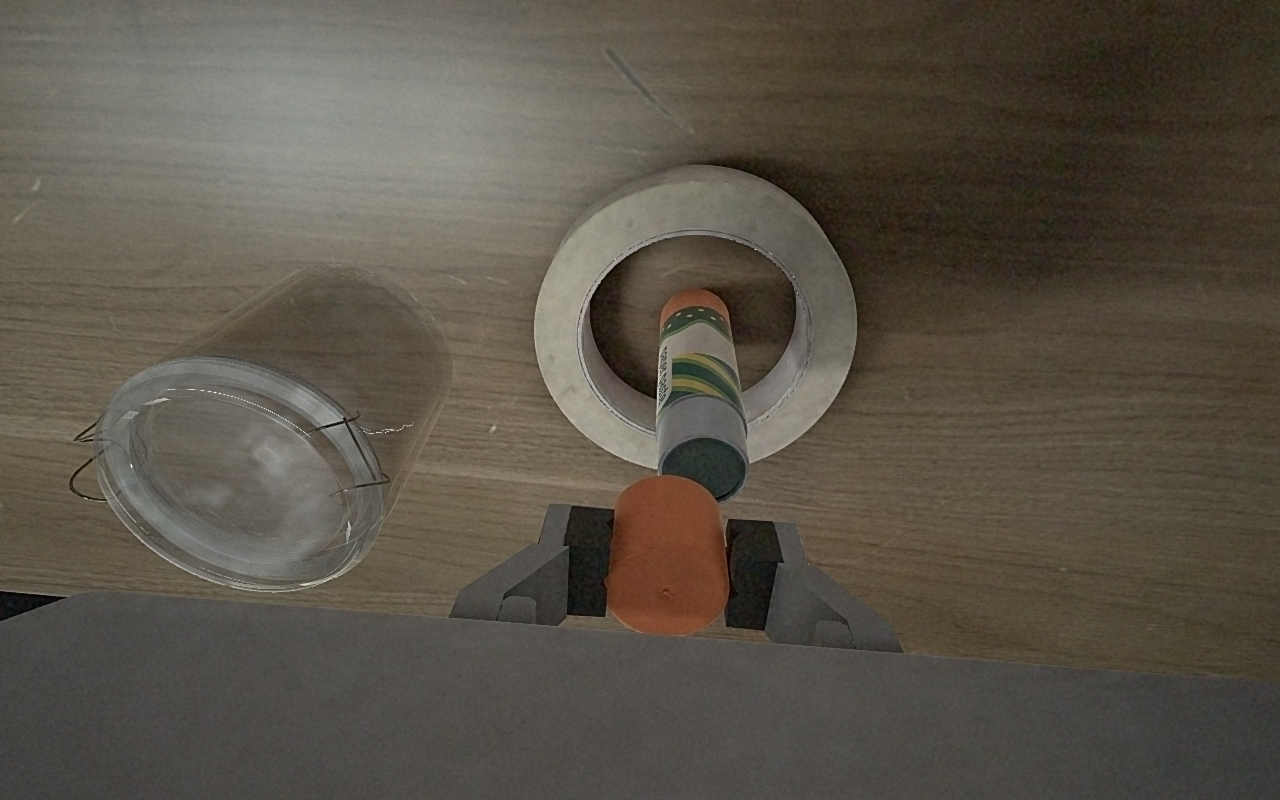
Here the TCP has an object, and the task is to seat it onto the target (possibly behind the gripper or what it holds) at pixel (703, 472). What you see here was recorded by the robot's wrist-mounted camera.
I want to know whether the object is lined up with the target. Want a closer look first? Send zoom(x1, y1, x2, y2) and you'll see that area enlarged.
zoom(520, 350, 780, 610)
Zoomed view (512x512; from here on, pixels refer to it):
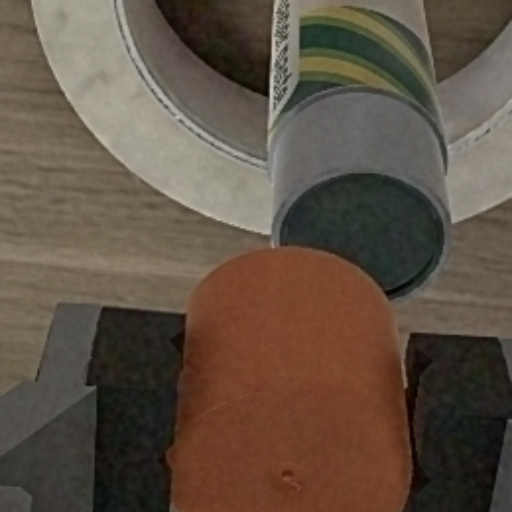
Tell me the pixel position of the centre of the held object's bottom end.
(287, 337)
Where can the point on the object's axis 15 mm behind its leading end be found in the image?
(287, 420)
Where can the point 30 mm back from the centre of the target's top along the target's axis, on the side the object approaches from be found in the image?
(370, 399)
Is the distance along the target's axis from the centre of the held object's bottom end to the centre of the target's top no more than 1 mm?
No
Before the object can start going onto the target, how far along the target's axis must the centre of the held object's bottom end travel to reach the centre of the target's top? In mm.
20 mm
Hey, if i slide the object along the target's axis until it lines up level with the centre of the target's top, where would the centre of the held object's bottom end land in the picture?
(289, 238)
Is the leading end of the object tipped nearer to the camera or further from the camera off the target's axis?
Further
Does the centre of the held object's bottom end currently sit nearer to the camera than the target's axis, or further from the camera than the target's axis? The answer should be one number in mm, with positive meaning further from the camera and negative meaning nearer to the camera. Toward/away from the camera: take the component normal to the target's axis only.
-1
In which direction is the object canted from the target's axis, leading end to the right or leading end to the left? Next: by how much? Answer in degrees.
1° left
